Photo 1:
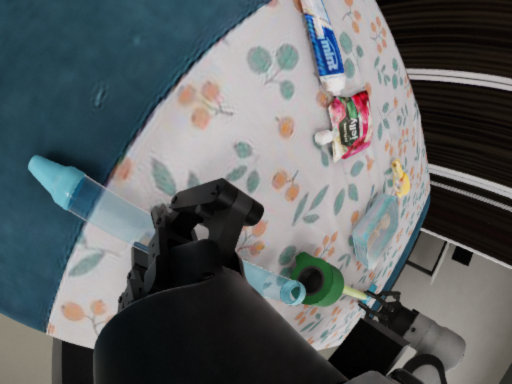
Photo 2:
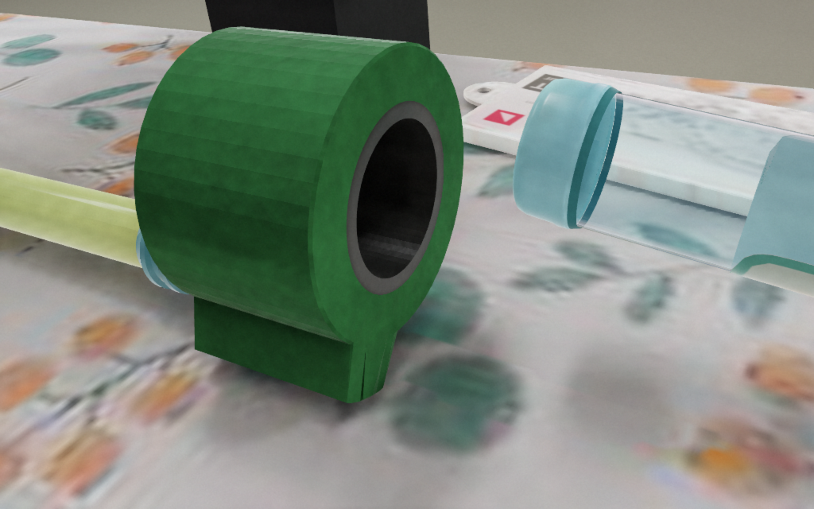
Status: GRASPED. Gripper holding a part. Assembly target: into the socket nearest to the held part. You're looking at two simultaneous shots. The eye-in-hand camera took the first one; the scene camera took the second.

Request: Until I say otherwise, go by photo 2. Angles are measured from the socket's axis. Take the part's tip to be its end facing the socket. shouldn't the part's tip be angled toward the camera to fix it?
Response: no

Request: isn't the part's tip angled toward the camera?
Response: yes

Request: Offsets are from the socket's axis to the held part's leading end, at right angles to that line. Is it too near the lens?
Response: No

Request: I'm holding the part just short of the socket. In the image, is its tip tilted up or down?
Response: Up

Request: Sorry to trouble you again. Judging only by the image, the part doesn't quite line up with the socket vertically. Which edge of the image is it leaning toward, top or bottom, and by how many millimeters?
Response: Top, 17 mm

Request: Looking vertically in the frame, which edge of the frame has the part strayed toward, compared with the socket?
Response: The top edge
